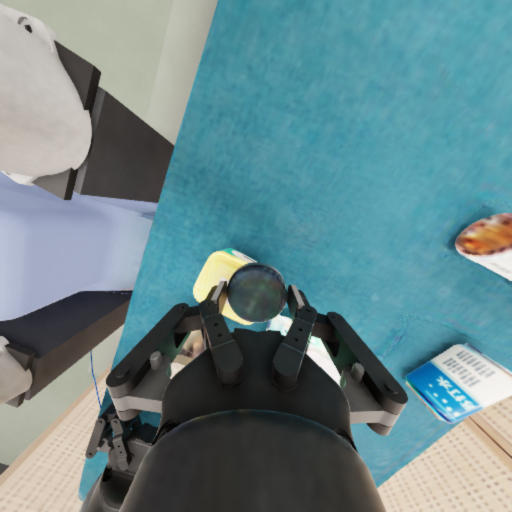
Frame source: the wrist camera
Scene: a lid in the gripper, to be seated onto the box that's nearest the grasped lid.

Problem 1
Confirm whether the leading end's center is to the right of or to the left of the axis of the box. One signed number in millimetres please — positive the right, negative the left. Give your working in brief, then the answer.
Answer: Leading end at (256, 290), box at (233, 293)
Gap along the axis ≈ 2.0 mm
Pushed straight on, it lands at (256, 289)
Its miss has a component of 22.3 px to the right
Scale that way ≈ 0.86 px/mm
Offset = 22.3 / 0.86 = 25.9 mm
=> 25.9
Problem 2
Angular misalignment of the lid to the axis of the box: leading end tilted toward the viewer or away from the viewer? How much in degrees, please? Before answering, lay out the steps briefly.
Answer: If it were straight, the lid would be seen about 28° from end-on
It's seen about 27° from end-on
Its back end leans 28 - 27 = 1° toward the viewer, so its leading end points away from the viewer
=> 1° away
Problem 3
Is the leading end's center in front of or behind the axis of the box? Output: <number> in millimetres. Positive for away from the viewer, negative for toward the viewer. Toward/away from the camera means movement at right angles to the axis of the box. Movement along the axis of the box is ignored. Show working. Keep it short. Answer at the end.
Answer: Leading end at (256, 290), box at (233, 293)
Gap along the axis ≈ 2.0 mm
Pushed straight on, it lands at (256, 289)
Its miss has a component of 8.3 px toward the viewer
Scale that way ≈ 0.78 px/mm
Offset = 8.3 / 0.78 = 10.6 mm
=> -10.6
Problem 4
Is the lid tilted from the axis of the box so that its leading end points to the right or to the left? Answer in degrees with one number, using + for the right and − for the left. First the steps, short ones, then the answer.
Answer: Leading end at (256, 290)
10 mm back along its center line: (256, 294)
If it were straight, that would be at (256, 294)
The difference has a component of 0.1 px to the right
At about 0.93 px/mm, that's 0.1 / 0.93 = 0.1 mm
Its back end leans asin(0.1 / 10) = 1° that way, so its leading end points to the left
=> -1
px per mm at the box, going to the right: 0.9
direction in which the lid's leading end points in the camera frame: [0.02, -0.24, 0.97]
